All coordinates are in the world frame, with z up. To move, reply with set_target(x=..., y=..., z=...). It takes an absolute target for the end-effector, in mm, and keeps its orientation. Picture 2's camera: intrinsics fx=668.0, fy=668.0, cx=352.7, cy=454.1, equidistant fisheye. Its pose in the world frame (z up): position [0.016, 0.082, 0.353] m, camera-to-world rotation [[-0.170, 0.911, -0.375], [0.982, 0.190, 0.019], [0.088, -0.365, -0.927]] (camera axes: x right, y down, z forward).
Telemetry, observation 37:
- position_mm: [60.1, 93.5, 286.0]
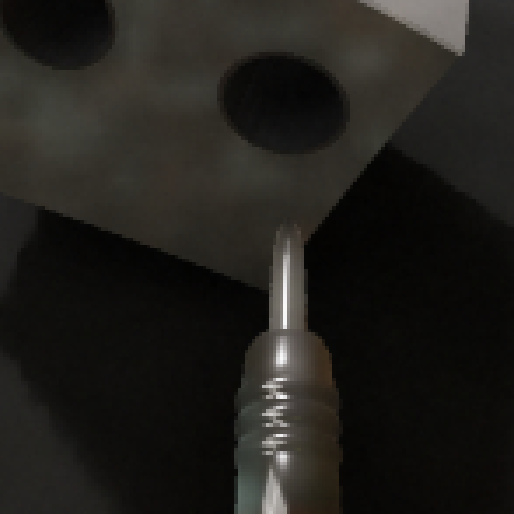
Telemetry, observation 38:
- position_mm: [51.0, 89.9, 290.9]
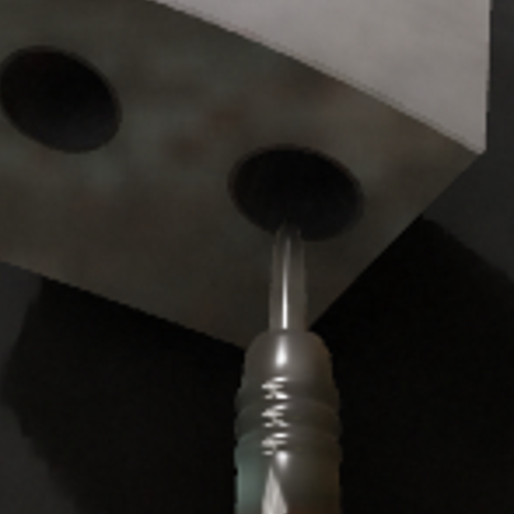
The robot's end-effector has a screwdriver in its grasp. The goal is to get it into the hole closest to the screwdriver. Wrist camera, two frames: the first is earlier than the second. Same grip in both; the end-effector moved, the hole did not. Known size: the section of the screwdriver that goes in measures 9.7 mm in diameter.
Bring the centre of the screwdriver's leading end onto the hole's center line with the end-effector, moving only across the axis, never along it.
set_target(x=51.0, y=90.2, z=293.2)
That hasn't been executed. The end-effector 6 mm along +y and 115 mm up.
set_target(x=51.0, y=95.9, z=405.9)
